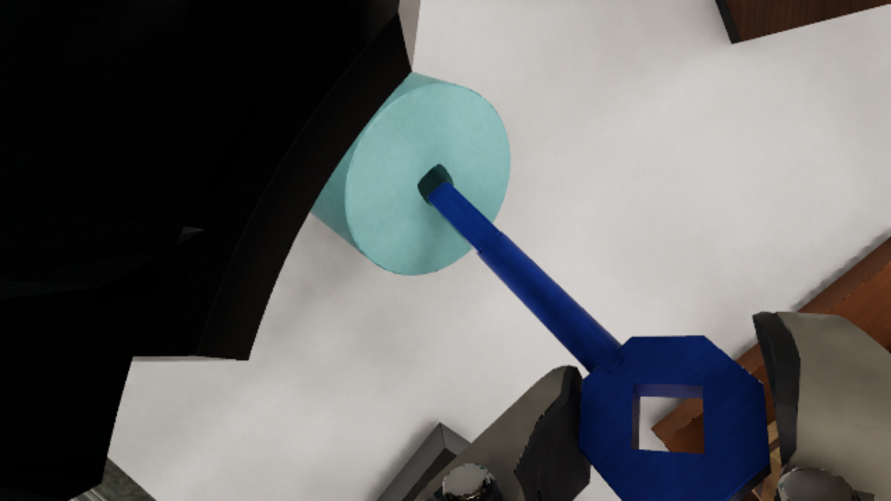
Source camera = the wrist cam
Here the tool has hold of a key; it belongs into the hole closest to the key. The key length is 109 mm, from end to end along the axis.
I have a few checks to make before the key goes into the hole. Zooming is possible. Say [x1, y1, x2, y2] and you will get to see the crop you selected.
[390, 150, 530, 290]
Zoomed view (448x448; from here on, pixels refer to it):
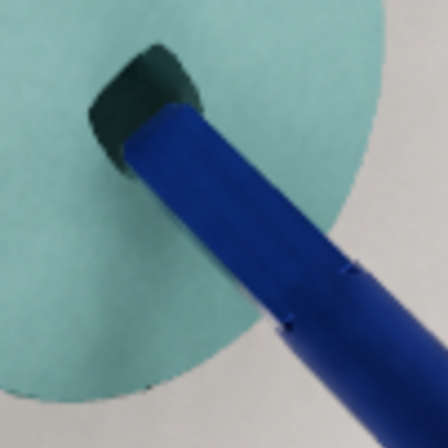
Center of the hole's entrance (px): [146, 112]
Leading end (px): [158, 141]
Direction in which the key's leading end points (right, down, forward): [-0.50, -0.55, 0.67]
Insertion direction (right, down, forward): [-0.57, -0.37, 0.73]
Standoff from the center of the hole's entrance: 3.2 mm
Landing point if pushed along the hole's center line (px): [139, 131]
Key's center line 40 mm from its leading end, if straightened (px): [446, 297]
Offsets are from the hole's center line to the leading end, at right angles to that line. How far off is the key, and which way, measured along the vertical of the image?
1.8 mm toward the bottom
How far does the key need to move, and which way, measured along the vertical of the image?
1.8 mm toward the top
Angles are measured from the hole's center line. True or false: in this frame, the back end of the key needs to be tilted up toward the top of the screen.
True
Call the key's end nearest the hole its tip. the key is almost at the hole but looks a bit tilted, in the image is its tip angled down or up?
its tip is angled up.
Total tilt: 12°
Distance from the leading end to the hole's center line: 1.8 mm
